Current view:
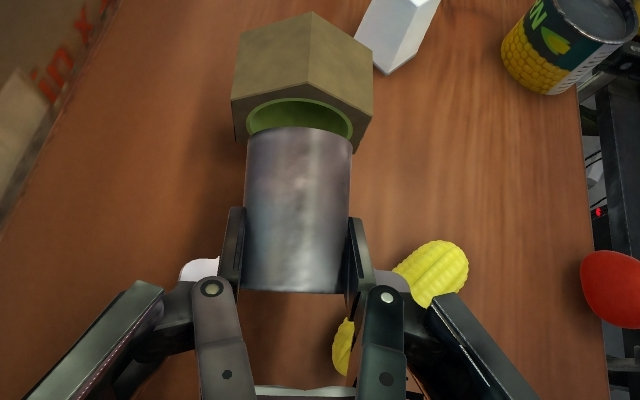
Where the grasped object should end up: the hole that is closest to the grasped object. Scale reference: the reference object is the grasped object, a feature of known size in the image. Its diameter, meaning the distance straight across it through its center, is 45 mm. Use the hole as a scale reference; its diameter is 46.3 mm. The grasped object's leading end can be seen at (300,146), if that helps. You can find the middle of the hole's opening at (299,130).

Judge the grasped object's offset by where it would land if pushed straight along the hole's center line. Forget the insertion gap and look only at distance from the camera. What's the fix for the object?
Move it away from the camera.
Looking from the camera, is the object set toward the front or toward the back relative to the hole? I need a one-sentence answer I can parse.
It is set toward the front.
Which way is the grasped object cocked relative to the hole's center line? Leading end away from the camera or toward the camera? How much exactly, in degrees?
10° toward
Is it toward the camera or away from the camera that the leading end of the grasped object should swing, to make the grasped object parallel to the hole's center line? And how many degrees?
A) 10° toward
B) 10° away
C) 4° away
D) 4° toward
B
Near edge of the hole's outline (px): (301,101)
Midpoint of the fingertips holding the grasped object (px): (294,228)
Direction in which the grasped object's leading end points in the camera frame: [0.05, -0.98, 0.21]
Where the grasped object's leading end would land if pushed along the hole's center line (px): (302,116)
